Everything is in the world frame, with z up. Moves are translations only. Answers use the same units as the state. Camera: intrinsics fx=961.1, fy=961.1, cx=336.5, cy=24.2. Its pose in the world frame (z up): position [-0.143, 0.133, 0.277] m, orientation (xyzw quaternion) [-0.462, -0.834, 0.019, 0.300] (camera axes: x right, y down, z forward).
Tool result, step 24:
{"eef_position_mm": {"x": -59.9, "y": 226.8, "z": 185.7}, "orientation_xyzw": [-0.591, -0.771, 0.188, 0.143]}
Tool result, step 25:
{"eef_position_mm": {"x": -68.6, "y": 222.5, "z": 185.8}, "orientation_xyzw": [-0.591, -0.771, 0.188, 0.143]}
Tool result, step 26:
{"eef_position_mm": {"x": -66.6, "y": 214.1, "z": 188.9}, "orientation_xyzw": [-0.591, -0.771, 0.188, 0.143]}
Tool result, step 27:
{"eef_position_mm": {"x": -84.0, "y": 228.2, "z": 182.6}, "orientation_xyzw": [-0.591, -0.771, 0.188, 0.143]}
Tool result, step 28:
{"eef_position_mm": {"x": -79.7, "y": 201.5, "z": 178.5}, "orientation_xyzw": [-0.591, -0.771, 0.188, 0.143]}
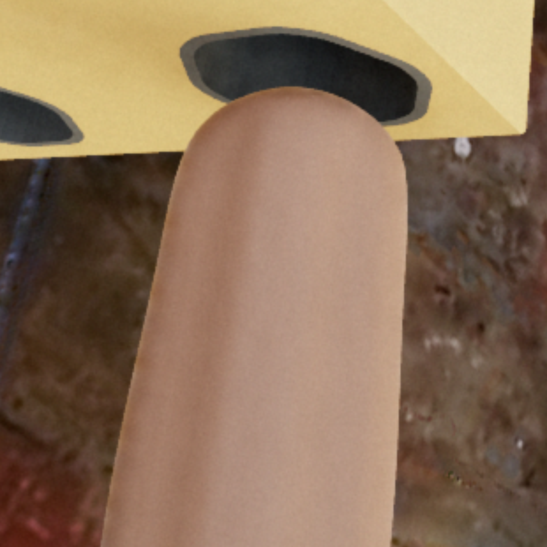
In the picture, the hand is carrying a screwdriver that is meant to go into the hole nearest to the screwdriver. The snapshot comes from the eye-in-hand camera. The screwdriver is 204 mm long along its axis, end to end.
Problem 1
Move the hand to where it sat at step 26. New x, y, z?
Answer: {"x": -66.6, "y": 214.1, "z": 188.9}

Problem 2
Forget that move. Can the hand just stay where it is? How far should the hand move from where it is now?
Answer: {"x": 0.0, "y": 0.0, "z": 0.0}
